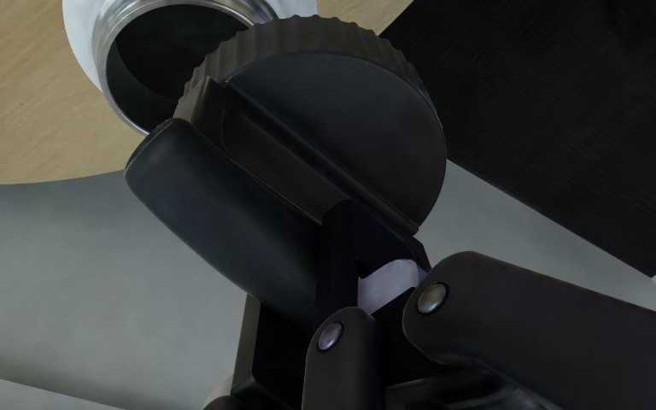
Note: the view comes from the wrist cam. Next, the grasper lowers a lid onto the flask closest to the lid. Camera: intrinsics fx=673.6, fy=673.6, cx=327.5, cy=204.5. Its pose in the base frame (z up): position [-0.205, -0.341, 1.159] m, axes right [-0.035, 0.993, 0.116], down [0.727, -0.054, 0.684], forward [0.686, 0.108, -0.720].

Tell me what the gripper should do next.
Swing the lid's tail end 5° away from the viewer, pivoting on its leading end. Move the lid 32 mm to the left and 12 mm away from the viewer. Then slide it straight on.
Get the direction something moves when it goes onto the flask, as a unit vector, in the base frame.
[0.00, 0.00, -1.00]
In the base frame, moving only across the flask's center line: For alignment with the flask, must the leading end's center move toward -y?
yes
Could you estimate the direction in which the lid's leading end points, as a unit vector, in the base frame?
[0.10, 0.02, -1.00]
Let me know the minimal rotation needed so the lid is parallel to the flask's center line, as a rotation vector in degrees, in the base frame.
[-1, 6, 0]
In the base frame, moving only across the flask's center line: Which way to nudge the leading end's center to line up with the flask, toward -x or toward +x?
+x
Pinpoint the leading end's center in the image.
[304, 135]
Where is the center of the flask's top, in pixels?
[191, 80]
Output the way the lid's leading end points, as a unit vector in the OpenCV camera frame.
[-0.10, -0.61, 0.78]
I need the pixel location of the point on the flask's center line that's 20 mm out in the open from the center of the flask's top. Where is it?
[189, 117]
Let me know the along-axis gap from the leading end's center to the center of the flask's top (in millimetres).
46
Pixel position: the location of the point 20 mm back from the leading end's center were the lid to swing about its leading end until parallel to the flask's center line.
[311, 184]
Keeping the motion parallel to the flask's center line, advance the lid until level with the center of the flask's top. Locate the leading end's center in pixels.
[291, 47]
